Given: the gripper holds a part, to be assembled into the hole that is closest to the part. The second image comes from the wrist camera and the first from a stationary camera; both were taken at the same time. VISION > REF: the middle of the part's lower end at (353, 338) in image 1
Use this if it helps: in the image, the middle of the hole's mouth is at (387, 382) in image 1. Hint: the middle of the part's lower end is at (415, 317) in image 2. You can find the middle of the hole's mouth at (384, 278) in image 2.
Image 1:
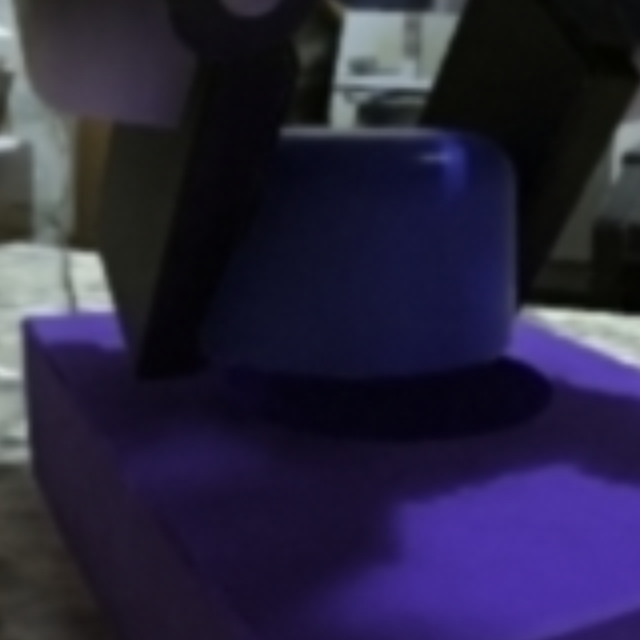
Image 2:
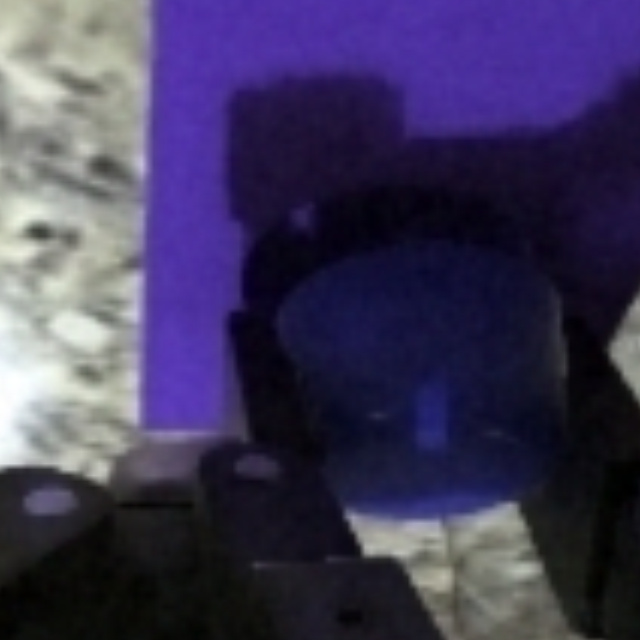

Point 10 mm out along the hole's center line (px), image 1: (390, 284)
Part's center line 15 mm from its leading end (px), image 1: (354, 184)
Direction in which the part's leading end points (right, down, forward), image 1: [-0.02, 1.00, 0.06]
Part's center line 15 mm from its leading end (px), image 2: (424, 435)
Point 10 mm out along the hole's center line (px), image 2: (390, 351)
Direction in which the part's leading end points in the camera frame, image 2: [0.00, -0.91, 0.42]
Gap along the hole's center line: 4.6 mm
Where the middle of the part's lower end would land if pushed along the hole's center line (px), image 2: (412, 284)
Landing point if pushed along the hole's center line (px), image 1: (352, 383)
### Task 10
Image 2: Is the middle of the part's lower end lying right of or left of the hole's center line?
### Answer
Right
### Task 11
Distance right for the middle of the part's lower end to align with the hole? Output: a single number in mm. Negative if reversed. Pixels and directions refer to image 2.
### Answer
-3.0
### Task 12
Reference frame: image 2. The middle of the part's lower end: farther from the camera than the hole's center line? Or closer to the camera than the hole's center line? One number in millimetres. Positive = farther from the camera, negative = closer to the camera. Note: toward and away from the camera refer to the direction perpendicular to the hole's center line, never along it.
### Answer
1.8
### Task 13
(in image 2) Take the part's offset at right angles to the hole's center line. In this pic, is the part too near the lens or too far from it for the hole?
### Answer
Too far
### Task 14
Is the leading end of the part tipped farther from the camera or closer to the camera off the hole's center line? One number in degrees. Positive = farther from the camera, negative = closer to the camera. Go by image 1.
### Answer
-3
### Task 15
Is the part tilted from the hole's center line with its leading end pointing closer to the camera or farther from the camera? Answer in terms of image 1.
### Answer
Closer
